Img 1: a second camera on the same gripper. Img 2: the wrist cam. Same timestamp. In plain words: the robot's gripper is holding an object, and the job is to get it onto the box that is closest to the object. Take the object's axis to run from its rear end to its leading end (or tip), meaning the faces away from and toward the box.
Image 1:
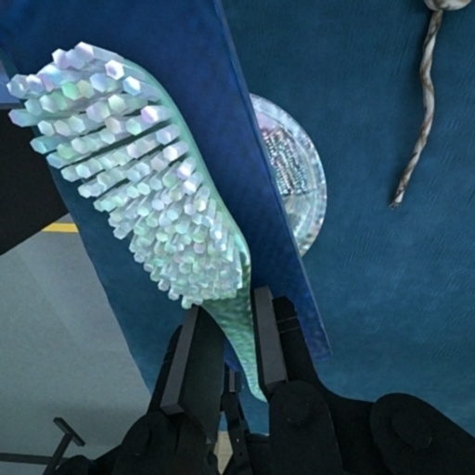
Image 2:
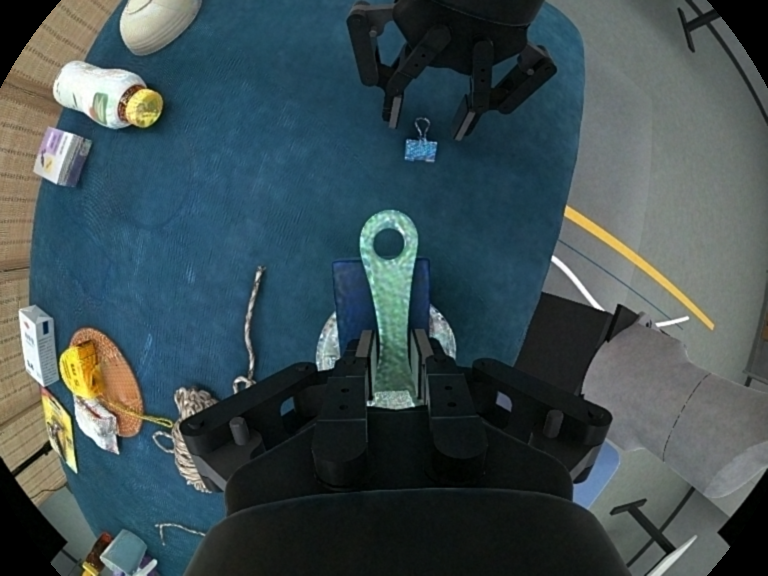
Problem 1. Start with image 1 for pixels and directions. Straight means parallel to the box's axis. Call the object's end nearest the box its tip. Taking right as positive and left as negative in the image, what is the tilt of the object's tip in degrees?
-2°
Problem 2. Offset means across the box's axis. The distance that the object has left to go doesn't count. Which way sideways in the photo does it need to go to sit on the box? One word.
left
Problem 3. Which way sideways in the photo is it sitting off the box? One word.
right
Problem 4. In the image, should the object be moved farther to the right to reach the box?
No
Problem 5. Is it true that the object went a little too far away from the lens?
Yes
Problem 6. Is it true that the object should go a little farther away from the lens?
No
